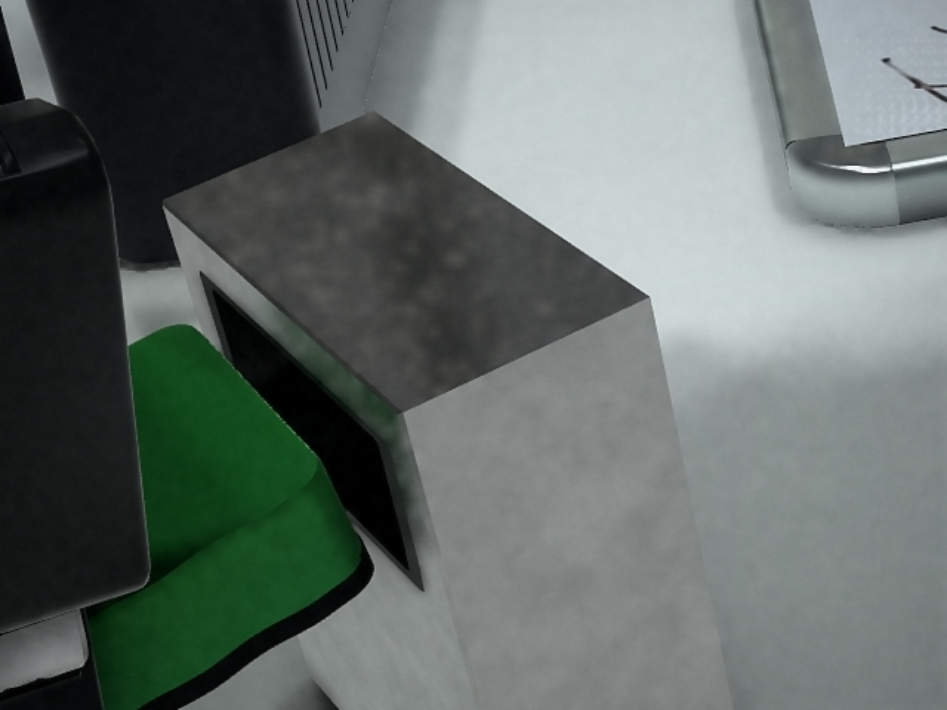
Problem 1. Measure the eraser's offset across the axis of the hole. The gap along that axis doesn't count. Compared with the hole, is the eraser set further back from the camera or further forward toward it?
Further forward
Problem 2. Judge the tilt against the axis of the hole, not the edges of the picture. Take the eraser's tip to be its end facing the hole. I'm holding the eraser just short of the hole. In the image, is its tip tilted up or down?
Up
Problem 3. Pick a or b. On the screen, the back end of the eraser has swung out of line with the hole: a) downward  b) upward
a
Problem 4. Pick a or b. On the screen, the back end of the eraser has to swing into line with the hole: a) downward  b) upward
b
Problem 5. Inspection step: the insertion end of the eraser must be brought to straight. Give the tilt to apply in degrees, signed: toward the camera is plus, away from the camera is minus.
-6°
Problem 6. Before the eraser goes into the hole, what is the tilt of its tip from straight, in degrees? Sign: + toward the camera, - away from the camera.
+6°
